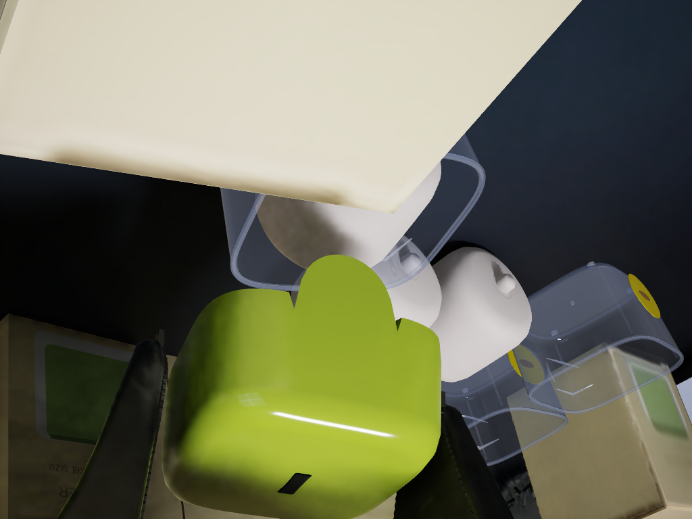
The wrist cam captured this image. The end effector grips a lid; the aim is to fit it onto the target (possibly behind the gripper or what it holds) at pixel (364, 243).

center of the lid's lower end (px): (300, 323)
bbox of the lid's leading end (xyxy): [243, 249, 371, 381]
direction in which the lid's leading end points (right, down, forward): [0.00, -0.81, 0.59]
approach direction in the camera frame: [-0.23, -0.81, 0.55]
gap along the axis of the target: 16.0 mm
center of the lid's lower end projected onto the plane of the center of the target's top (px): (284, 254)
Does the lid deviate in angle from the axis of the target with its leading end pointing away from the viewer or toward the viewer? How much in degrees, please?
away, 4°
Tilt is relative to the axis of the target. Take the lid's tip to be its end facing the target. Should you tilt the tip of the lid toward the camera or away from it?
toward
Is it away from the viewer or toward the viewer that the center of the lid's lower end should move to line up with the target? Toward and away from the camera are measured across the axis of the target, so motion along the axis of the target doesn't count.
away
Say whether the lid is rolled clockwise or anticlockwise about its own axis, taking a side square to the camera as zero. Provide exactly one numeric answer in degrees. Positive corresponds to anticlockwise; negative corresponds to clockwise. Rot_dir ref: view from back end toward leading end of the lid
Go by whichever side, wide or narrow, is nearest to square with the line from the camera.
-18
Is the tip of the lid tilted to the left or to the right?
The tip is tilted to the right.
